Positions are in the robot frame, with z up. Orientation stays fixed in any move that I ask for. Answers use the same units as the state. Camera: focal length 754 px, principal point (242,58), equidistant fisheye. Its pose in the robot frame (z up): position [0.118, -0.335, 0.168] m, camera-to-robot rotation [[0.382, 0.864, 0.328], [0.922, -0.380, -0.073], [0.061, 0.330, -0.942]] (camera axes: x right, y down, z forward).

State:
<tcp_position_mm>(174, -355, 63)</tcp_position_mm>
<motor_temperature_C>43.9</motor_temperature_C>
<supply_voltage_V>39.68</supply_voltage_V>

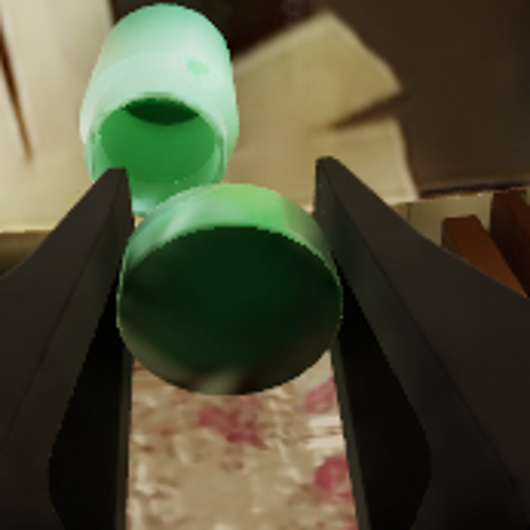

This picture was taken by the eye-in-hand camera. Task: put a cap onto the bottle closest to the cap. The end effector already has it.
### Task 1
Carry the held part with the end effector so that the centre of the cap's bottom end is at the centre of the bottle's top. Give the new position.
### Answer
(166, -364, 35)
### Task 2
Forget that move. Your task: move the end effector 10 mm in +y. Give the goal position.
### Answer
(174, -345, 63)
